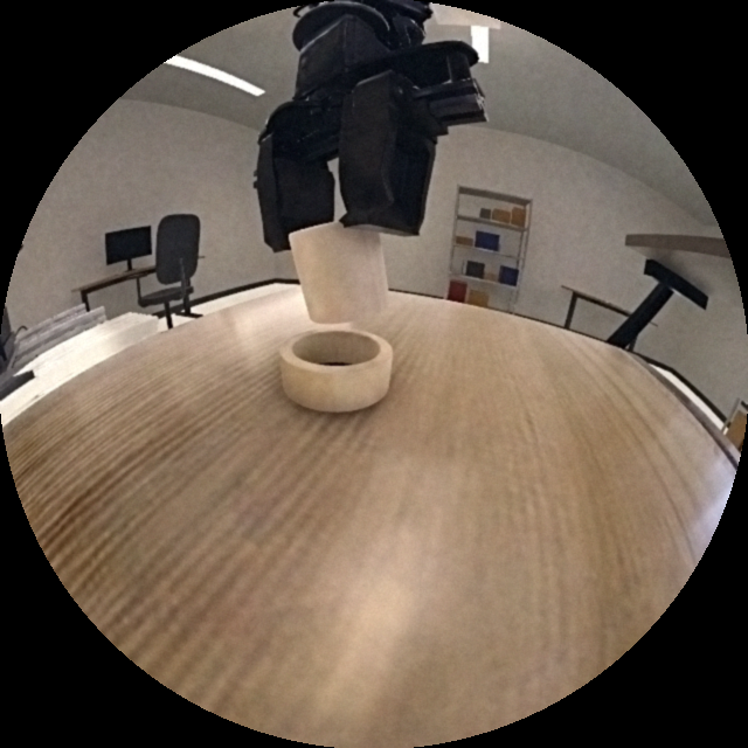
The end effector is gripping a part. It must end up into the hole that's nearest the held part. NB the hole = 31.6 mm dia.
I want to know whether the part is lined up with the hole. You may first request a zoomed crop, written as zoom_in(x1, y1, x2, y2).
zoom_in(240, 190, 480, 430)
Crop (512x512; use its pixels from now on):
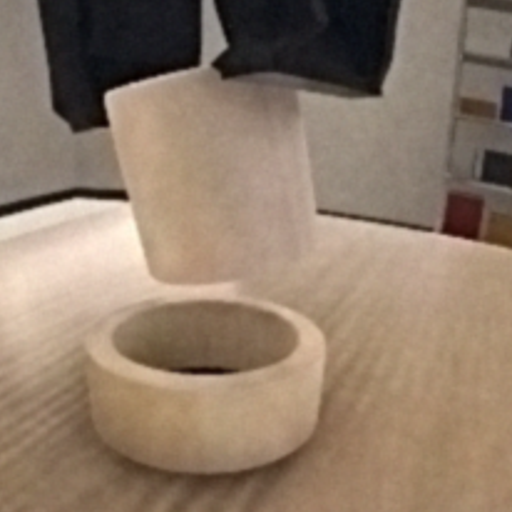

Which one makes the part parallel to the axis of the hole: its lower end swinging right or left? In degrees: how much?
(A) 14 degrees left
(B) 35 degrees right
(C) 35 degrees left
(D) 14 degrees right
A

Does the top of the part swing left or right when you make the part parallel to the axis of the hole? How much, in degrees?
14 degrees right

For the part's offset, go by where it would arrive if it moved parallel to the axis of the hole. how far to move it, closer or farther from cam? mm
closer, 3 mm

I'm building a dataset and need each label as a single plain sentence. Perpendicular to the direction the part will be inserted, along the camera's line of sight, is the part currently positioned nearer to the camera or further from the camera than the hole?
It is positioned further from the camera.

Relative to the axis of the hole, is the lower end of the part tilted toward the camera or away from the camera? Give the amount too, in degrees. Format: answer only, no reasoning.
4 degrees away
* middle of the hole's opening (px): [205, 330]
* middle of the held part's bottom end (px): [233, 250]
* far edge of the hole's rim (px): [208, 299]
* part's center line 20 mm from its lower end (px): [208, 132]
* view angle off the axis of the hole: 68 degrees
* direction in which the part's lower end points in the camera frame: [0.16, 0.82, 0.55]
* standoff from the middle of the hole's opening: 13 mm
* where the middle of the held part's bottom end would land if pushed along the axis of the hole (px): [230, 324]
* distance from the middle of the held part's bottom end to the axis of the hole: 5 mm
